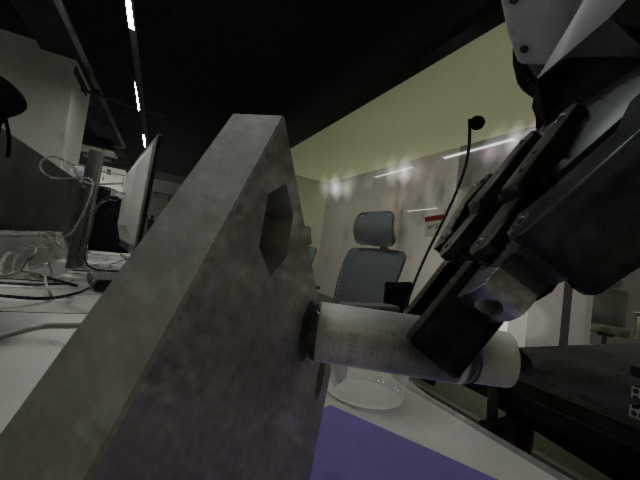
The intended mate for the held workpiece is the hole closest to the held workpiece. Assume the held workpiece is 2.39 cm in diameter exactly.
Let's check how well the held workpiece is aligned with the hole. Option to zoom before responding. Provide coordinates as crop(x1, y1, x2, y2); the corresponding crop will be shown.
crop(260, 130, 610, 480)
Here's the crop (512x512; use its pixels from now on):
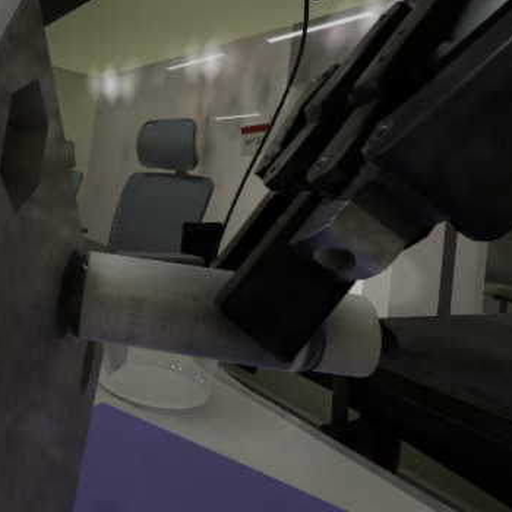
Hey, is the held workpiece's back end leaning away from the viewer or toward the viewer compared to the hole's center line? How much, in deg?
6° away
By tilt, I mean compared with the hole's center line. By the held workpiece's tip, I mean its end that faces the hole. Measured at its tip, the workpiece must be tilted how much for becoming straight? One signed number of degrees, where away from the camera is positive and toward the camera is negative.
+6°
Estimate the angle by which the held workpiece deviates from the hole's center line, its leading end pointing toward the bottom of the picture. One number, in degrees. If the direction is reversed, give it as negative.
+2
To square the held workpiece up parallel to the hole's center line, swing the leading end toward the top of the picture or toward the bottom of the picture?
Up
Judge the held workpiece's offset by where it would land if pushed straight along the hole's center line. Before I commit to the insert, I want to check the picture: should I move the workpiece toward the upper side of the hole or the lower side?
Move it toward the lower side in the picture.
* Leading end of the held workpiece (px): (75, 292)
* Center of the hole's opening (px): (69, 293)
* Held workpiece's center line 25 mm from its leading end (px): (164, 305)
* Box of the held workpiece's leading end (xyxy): [68, 250, 82, 335]
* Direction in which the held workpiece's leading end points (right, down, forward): [-0.99, -0.12, 0.09]
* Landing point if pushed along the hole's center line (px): (69, 291)
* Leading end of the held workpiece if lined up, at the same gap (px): (75, 294)
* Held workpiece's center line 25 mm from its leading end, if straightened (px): (164, 308)
